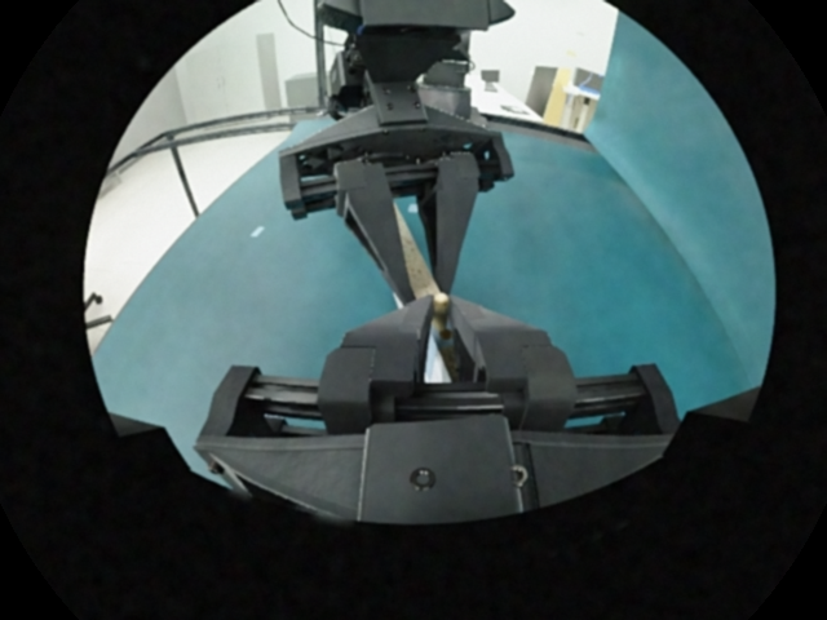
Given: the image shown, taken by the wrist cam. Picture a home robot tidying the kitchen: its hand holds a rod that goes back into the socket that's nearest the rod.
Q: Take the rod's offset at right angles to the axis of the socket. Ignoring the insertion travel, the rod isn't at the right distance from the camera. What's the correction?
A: Bring it closer to the camera.
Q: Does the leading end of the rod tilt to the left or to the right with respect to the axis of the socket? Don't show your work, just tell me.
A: Right
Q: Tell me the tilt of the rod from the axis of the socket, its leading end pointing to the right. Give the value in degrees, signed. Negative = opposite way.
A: 4.0
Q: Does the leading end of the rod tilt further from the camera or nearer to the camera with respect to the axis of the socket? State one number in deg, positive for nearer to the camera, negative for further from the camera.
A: -1.9
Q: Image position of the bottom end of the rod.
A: [440, 326]
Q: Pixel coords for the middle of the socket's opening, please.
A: [445, 334]
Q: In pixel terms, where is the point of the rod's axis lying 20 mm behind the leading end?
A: [441, 304]
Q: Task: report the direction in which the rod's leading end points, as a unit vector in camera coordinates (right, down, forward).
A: [0.04, 0.64, 0.77]
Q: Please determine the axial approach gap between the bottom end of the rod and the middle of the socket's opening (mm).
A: 1.6 mm
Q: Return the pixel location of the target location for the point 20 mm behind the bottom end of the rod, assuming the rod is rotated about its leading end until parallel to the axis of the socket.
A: [443, 303]
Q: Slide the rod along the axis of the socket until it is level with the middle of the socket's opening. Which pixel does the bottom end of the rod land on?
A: [439, 328]
